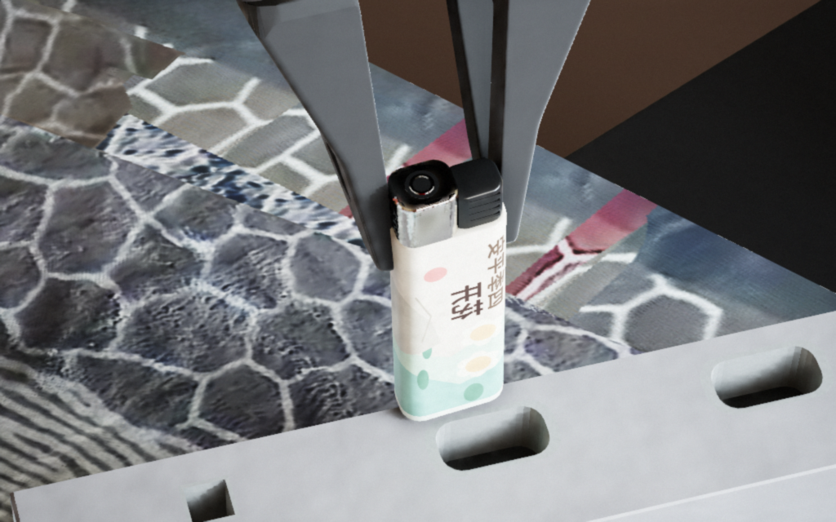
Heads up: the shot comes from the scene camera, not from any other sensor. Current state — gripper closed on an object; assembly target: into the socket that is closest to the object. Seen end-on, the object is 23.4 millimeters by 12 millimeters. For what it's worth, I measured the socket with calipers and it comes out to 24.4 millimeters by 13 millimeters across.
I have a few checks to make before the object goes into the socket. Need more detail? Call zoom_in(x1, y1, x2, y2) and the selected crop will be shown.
zoom_in(160, 22, 660, 522)
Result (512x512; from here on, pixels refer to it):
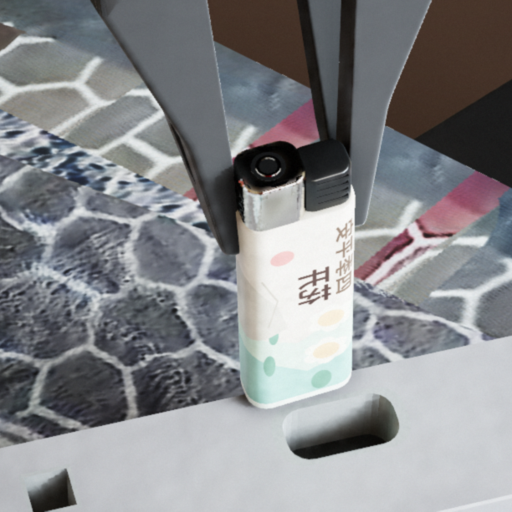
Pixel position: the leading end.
(296,377)
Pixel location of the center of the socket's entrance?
(341,426)
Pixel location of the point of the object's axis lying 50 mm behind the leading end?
(294,247)
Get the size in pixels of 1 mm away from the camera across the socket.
4.0
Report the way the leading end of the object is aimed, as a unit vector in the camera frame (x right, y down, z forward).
[0.01, 0.55, 0.83]
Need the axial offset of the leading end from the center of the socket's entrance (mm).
1.9 mm
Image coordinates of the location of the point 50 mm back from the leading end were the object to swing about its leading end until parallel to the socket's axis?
(304,236)
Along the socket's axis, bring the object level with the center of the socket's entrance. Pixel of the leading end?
(295,382)
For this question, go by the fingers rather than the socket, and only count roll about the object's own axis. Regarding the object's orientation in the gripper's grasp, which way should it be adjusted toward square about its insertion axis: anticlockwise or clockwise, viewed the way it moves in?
Clockwise
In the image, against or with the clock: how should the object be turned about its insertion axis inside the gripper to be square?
with the clock
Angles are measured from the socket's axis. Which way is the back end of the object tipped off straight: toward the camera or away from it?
The back end is tipped toward the camera.
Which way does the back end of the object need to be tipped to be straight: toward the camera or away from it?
The back end needs to be tipped away from the camera.
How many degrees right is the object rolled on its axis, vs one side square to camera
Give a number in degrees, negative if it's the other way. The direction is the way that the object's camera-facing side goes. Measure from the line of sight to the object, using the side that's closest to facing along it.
18
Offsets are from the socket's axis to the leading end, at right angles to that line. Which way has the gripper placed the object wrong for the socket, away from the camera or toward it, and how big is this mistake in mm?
Away from the camera, 10.4 mm.
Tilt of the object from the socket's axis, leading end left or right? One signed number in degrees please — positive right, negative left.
2
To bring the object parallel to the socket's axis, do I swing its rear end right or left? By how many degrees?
Right, 2°
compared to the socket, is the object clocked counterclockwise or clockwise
counterclockwise
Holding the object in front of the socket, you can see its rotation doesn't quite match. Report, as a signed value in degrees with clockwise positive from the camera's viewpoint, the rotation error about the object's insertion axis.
-3 degrees
